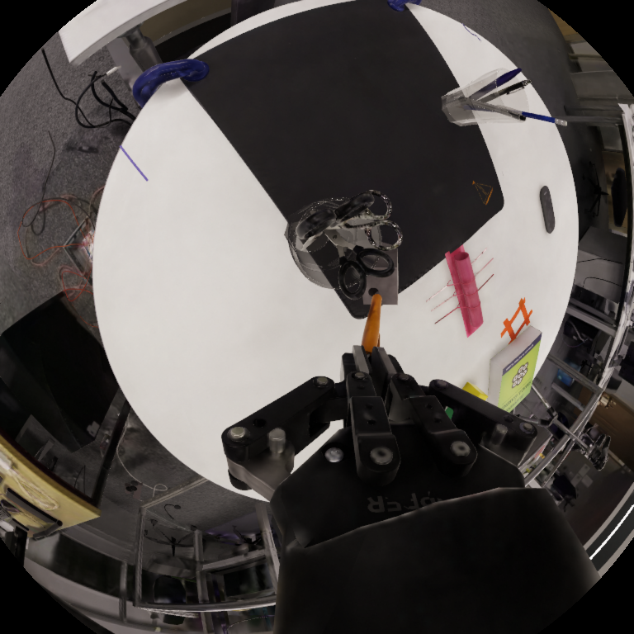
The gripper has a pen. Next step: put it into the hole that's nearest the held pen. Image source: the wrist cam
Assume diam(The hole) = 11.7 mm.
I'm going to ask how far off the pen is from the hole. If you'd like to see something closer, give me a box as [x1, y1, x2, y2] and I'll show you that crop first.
[340, 270, 440, 370]
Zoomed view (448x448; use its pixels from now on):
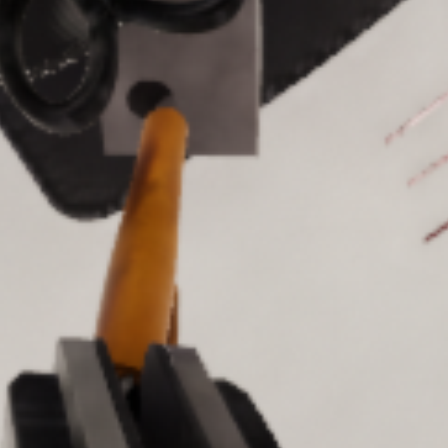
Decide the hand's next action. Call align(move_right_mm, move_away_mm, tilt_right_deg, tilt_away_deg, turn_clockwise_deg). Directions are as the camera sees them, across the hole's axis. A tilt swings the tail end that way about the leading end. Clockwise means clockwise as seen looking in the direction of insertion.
align(-4.6, 2.8, 0, 15, 0)
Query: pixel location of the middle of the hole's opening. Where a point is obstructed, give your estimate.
(150, 100)
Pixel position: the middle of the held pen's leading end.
(169, 99)
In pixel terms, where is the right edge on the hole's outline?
(174, 104)
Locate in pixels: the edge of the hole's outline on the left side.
(126, 96)
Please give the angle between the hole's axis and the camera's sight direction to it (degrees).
36°
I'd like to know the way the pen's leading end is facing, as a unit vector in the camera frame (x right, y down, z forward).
[0.26, -0.44, 0.86]
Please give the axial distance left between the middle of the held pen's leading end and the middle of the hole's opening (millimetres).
2.3 mm
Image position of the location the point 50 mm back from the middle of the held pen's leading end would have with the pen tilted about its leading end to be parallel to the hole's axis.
(149, 243)
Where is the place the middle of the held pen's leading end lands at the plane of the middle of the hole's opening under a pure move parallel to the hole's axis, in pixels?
(170, 93)
